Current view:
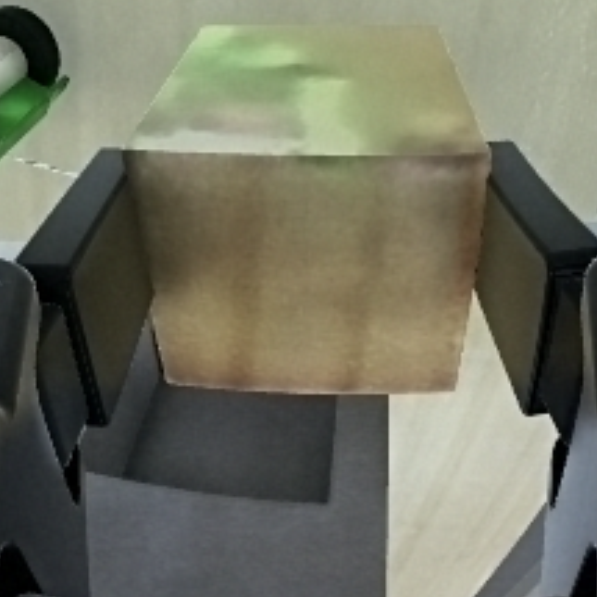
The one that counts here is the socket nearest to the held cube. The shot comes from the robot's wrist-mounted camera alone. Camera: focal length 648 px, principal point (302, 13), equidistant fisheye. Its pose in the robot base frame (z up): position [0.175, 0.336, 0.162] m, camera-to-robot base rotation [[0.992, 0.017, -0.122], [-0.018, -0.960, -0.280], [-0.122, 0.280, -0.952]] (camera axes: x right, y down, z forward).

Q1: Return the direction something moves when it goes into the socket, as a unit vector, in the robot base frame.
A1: [0.00, -1.00, 0.00]
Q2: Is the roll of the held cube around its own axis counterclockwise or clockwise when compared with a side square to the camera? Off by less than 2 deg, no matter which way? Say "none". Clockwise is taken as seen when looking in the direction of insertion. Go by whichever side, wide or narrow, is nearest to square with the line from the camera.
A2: Clockwise
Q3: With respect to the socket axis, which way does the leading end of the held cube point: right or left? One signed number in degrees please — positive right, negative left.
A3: 0
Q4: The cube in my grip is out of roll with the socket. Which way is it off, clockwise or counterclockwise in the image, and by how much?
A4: Counterclockwise, by 2°.
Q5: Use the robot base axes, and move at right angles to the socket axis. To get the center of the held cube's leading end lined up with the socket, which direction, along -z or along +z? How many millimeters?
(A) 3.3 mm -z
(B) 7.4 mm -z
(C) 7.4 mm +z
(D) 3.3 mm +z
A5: C
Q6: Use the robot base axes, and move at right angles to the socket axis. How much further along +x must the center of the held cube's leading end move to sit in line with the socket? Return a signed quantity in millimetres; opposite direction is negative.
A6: -19.7
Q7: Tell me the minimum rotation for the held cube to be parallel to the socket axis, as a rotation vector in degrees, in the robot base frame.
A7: [-1, 0, 0]
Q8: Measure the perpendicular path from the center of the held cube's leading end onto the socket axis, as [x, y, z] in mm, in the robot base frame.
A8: [-19.7, 0.0, 7.4]
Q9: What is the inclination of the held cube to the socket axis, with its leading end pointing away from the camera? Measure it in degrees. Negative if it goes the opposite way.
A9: 1
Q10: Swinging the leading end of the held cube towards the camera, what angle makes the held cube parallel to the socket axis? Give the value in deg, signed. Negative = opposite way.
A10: 1
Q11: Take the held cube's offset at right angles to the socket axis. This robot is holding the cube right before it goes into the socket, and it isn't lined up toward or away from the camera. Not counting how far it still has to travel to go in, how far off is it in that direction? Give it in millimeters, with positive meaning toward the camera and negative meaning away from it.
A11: -3.0 mm
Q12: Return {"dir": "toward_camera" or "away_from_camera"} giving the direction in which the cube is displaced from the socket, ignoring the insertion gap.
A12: {"dir": "away_from_camera"}
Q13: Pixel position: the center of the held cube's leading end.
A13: (317, 294)
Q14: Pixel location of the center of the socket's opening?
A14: (219, 390)
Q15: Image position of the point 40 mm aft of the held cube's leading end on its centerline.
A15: (313, 109)
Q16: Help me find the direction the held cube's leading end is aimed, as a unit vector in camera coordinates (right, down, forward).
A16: [0.02, 0.96, 0.29]
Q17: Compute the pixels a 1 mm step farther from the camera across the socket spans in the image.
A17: 3.4
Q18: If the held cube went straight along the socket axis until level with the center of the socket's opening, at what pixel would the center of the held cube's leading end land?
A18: (317, 374)
